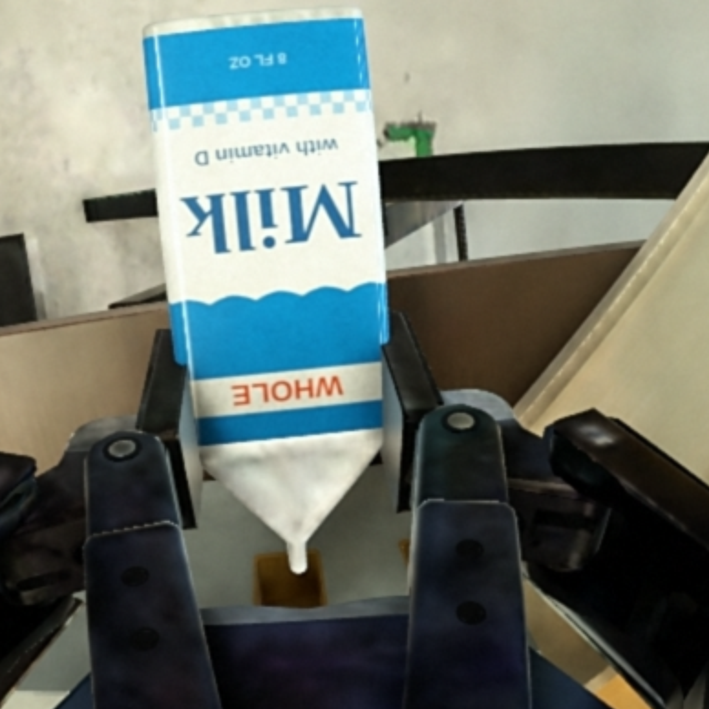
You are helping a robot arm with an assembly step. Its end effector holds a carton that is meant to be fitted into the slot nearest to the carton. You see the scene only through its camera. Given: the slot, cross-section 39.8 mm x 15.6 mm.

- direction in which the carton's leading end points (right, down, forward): [0.10, 0.96, 0.26]
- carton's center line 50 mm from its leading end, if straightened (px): [271, 311]
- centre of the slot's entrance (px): [289, 597]
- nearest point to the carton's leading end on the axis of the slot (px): [283, 529]

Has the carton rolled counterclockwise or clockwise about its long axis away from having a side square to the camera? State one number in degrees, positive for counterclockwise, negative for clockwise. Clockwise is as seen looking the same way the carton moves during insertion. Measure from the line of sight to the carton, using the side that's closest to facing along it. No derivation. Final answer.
2
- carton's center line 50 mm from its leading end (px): [273, 310]
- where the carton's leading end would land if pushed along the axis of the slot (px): [297, 602]

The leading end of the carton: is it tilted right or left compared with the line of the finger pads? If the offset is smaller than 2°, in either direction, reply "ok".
ok
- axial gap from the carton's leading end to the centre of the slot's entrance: 19 mm

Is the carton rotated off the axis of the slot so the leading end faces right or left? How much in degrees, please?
left, 1°

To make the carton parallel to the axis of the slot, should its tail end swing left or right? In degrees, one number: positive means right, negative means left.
-1
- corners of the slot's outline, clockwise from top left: [256, 558], [316, 552], [329, 645], [256, 651]

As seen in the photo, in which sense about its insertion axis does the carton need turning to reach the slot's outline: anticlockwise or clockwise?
clockwise

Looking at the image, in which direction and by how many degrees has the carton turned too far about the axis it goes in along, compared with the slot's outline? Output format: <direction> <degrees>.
counterclockwise 2

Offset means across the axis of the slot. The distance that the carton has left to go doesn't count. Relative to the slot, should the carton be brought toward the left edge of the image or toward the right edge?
It should be brought toward the left edge.

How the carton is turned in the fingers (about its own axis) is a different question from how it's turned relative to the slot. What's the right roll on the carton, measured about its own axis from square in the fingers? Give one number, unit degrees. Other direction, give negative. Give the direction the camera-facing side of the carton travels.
2
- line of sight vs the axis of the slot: 56°
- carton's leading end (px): [292, 532]

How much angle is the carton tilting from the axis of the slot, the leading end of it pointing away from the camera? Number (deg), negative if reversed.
-1
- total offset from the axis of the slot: 3 mm
